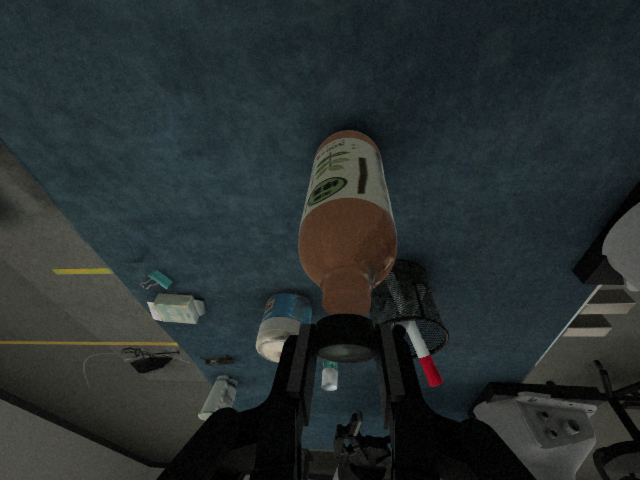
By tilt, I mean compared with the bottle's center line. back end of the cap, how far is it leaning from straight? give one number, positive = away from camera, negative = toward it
+9°
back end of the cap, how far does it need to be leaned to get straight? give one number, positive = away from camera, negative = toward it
-9°
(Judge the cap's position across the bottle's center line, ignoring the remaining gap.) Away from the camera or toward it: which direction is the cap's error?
Away from the camera.
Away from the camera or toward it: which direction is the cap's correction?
Toward the camera.
